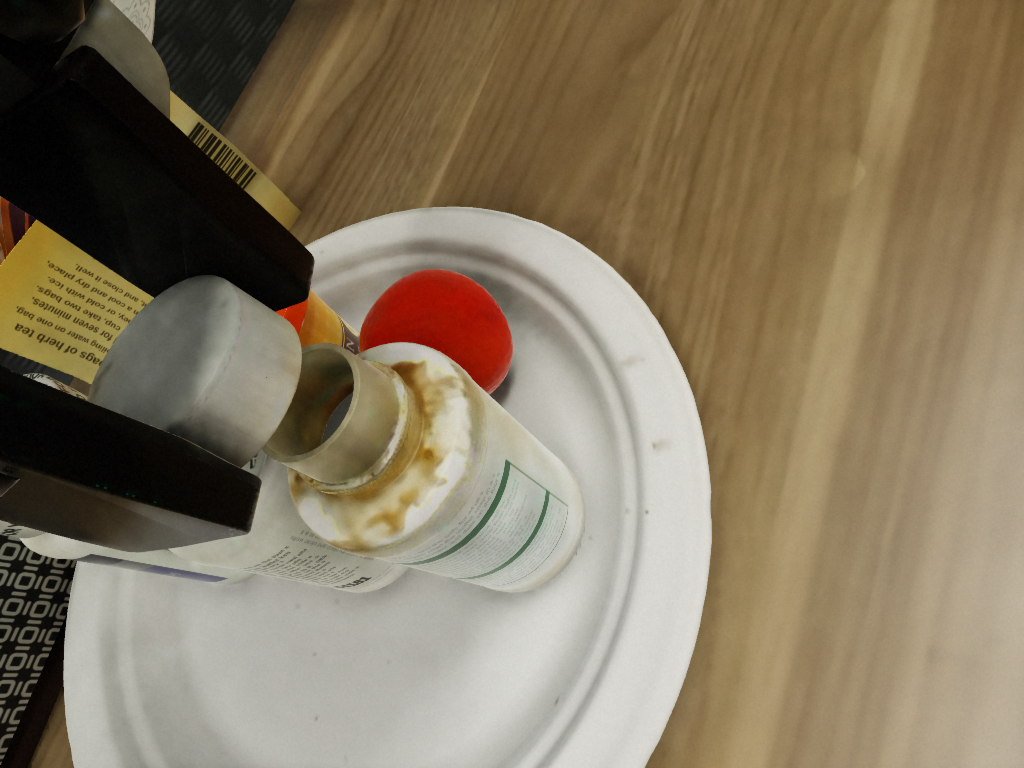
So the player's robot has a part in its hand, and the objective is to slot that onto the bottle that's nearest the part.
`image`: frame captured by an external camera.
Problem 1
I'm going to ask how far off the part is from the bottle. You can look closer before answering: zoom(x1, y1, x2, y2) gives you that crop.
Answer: zoom(60, 240, 410, 590)
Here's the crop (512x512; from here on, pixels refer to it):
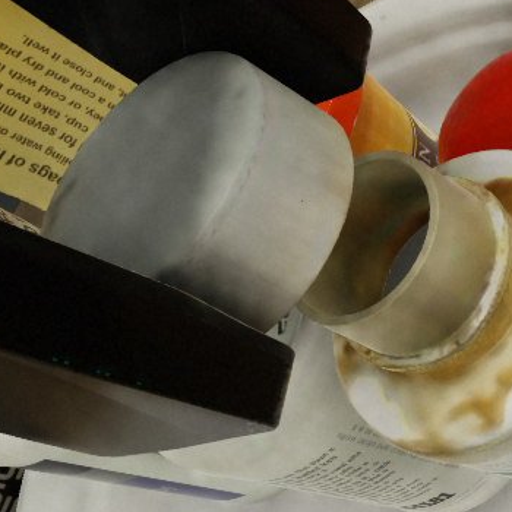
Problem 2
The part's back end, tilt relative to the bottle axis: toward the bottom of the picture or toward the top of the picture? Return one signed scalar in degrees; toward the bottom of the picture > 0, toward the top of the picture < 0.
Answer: -2
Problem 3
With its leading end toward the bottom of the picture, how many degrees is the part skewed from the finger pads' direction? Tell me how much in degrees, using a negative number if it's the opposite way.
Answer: -1
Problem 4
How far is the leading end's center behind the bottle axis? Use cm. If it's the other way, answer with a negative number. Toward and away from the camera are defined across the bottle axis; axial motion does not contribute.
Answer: -0.31
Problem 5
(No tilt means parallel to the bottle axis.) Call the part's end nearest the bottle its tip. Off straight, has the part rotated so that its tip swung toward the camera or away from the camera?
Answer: Toward the camera
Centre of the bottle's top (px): [357, 233]
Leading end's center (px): [246, 230]
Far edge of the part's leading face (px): [182, 195]
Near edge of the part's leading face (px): [323, 274]
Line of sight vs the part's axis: 58 degrees
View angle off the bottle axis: 48 degrees
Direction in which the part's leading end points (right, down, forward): [0.44, 0.45, 0.78]
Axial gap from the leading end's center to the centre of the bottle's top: 1.49 cm
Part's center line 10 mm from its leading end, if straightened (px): [156, 187]
